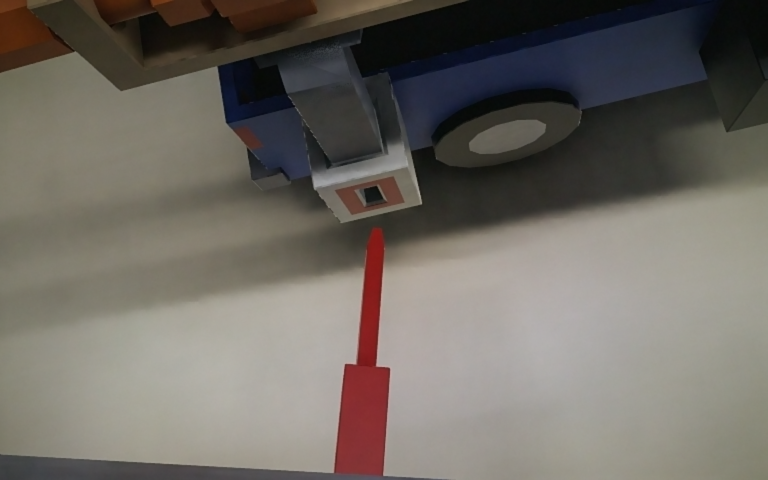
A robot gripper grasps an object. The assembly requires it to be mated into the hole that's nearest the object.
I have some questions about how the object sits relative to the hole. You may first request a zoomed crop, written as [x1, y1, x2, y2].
[270, 100, 540, 370]
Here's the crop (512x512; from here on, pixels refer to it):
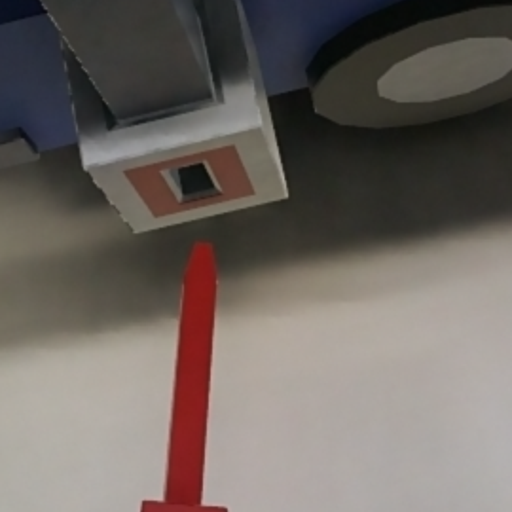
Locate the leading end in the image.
(201, 253)
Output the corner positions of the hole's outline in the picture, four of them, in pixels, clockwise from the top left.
(163, 171), (203, 162), (218, 192), (181, 200)
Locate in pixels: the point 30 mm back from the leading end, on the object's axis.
(182, 484)
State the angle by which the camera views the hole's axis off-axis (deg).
71.8 degrees
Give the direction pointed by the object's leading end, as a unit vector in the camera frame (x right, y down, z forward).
[0.07, -0.88, 0.48]
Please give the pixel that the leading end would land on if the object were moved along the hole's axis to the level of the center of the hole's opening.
(186, 173)
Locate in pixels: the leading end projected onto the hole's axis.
(207, 260)
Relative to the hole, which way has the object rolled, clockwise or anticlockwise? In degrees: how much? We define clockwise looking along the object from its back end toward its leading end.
clockwise, 13.7 degrees
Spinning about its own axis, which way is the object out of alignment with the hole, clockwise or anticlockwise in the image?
It's out clockwise.
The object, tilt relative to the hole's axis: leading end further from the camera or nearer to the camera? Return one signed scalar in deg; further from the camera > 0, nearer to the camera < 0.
+14.5
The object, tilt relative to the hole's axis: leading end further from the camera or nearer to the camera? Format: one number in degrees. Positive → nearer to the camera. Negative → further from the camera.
-14.5
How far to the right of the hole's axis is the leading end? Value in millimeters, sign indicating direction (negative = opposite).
-0.5
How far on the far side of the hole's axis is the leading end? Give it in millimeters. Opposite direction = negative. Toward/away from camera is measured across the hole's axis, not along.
-3.7
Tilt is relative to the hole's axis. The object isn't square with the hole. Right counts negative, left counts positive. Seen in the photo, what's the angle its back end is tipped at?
13.9°
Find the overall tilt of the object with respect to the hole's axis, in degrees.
19.9 degrees
